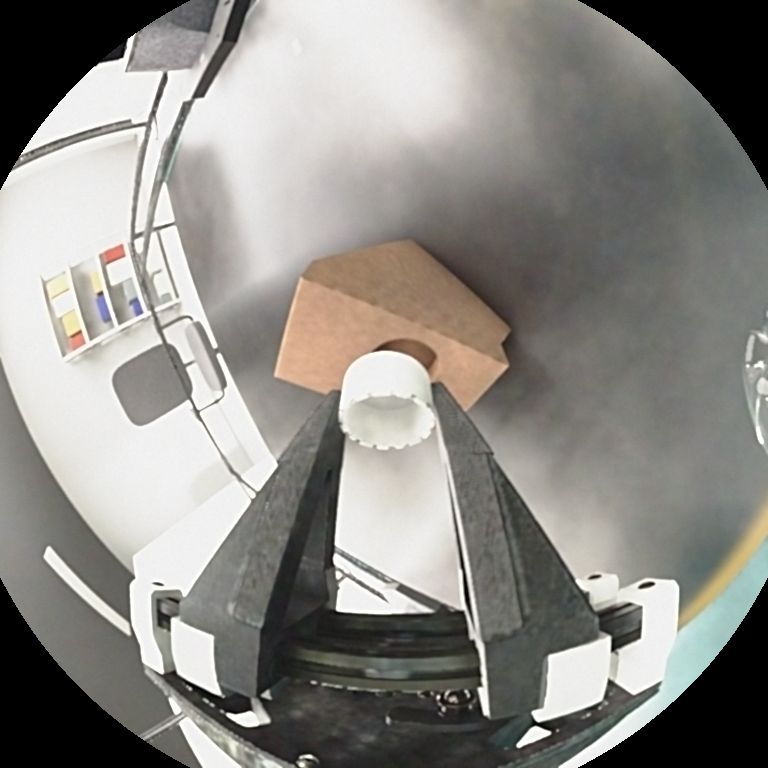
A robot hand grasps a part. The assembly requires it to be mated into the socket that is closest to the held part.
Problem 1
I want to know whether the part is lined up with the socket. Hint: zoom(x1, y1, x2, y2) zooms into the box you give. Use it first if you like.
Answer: zoom(300, 280, 490, 470)
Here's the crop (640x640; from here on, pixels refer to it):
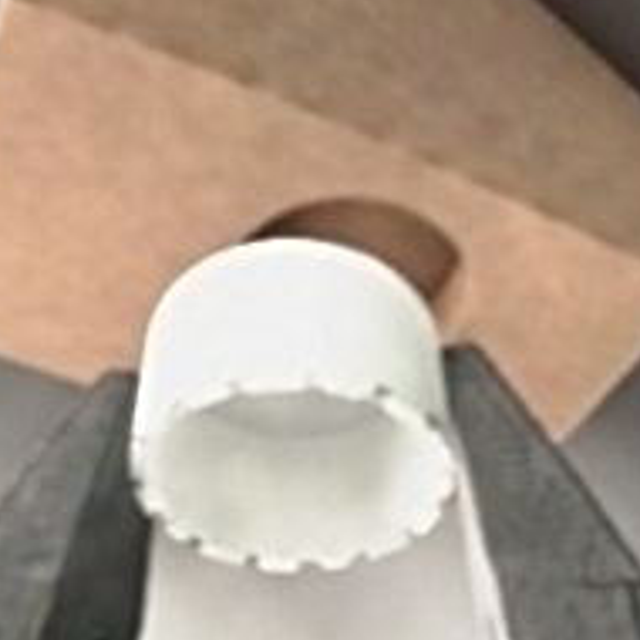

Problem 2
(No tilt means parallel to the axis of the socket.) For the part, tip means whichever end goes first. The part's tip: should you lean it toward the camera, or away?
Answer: away

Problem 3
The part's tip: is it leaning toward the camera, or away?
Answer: toward

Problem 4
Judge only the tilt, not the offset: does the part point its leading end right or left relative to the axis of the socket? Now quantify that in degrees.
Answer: left, 1.6°

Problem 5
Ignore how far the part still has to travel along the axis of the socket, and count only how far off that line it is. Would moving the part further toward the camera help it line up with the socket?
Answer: No

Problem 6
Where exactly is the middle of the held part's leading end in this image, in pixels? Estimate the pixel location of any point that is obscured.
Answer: [295, 344]

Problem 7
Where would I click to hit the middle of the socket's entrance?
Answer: [348, 297]

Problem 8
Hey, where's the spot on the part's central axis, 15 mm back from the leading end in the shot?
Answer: [292, 457]

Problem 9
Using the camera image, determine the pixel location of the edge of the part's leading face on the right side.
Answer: [434, 346]

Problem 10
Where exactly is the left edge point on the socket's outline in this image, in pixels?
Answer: [225, 293]

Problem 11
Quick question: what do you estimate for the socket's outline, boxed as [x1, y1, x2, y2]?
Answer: [225, 197, 471, 382]

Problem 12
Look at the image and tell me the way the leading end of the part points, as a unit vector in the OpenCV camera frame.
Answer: [0.02, -0.73, 0.69]

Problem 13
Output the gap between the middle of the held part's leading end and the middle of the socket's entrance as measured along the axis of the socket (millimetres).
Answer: 19.4 mm

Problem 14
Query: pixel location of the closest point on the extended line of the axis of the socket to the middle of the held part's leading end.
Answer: [347, 410]

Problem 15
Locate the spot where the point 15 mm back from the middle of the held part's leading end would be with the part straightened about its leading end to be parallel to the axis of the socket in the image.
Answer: [288, 453]

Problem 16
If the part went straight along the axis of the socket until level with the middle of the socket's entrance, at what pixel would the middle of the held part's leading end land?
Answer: [302, 232]
